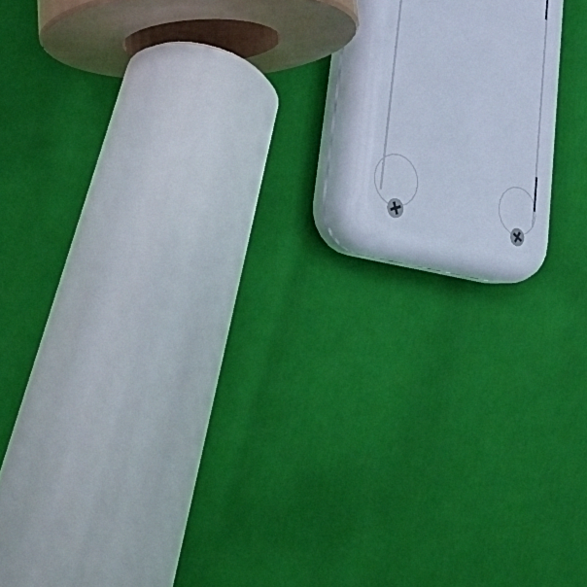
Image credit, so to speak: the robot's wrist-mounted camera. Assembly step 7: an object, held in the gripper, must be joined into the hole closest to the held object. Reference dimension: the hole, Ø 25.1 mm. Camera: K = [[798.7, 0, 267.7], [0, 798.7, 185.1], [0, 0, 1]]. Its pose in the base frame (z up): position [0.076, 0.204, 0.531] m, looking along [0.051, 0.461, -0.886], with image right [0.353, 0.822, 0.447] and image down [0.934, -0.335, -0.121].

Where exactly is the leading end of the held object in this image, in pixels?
(205, 81)

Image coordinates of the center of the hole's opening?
(202, 43)

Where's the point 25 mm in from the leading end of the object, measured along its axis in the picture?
(166, 225)

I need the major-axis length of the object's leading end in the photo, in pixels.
153

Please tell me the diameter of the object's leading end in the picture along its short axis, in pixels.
76

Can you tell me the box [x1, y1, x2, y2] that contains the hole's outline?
[122, 19, 280, 63]

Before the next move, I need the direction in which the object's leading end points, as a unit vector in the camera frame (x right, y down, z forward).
[0.20, -0.90, 0.40]

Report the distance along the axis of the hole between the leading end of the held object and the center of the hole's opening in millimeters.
6.2 mm

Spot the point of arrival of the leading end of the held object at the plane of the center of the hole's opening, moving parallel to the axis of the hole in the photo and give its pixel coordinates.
(202, 43)

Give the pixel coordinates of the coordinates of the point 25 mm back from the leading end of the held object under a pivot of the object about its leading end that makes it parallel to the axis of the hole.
(214, 238)

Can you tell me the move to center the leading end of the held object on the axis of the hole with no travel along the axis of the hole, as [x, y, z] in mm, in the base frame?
[0.0, 0.0, -0.2]

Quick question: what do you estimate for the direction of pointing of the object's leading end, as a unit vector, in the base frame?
[-0.75, 0.64, -0.16]

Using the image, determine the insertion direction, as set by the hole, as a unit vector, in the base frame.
[-0.95, 0.32, 0.00]

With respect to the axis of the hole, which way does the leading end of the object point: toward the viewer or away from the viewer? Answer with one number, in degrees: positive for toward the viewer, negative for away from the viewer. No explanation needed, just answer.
-17.4

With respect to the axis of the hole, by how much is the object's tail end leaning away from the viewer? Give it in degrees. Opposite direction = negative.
-17.4

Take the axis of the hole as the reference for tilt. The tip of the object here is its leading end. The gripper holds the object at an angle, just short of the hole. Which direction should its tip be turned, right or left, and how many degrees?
Left, 16.1 degrees

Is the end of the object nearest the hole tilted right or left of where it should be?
right
